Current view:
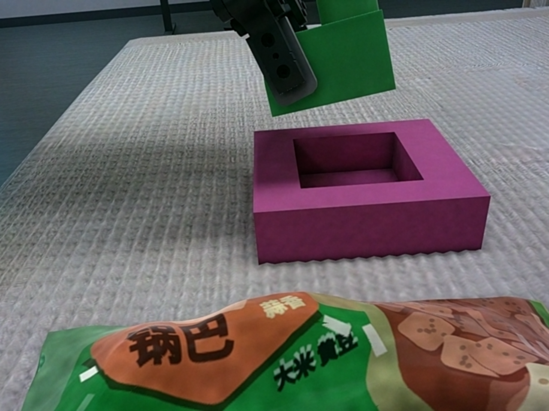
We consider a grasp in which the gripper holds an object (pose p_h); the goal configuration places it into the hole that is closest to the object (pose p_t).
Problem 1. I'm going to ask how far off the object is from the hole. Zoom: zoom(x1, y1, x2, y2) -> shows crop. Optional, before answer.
zoom(210, 0, 490, 280)
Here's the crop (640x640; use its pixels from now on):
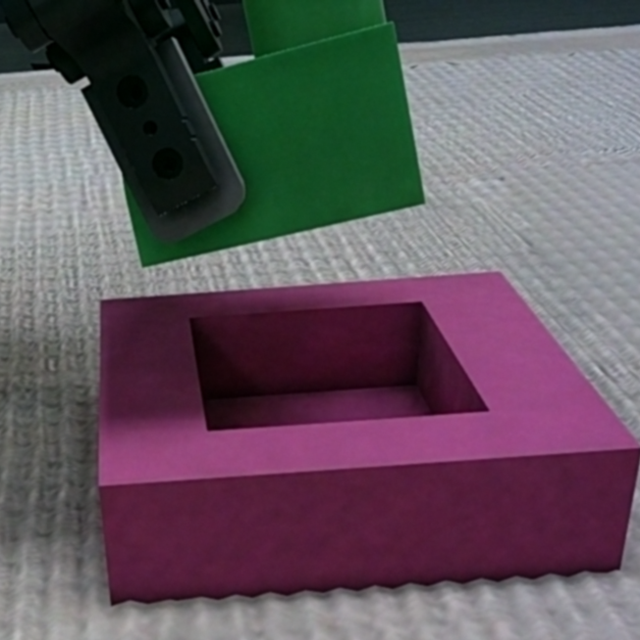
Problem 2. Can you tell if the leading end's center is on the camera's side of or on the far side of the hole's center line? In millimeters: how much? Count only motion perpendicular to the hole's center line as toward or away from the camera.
5.3 mm to the far side
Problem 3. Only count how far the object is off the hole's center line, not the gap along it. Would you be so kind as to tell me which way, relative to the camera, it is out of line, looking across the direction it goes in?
Away from the camera
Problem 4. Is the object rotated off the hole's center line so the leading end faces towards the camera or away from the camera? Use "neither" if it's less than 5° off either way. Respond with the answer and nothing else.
towards
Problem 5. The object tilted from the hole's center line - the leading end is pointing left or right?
right
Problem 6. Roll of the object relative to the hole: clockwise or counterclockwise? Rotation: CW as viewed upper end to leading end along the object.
clockwise
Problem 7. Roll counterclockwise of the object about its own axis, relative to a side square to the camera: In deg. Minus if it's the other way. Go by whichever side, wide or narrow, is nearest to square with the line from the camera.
-5
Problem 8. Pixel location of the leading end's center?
(290, 225)
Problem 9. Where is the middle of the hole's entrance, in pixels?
(325, 360)
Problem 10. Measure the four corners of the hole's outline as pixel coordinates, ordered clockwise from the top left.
(189, 317), (422, 301), (490, 411), (206, 431)
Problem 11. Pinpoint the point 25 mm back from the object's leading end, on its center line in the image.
(269, 121)
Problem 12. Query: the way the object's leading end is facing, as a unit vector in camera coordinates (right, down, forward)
[0.23, 0.94, 0.24]
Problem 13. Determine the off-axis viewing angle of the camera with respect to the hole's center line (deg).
64
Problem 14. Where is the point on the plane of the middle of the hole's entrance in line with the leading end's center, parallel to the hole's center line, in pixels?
(290, 351)
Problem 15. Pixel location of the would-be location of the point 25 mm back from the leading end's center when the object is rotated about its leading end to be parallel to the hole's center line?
(290, 121)
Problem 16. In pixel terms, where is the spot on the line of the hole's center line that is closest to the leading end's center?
(327, 232)
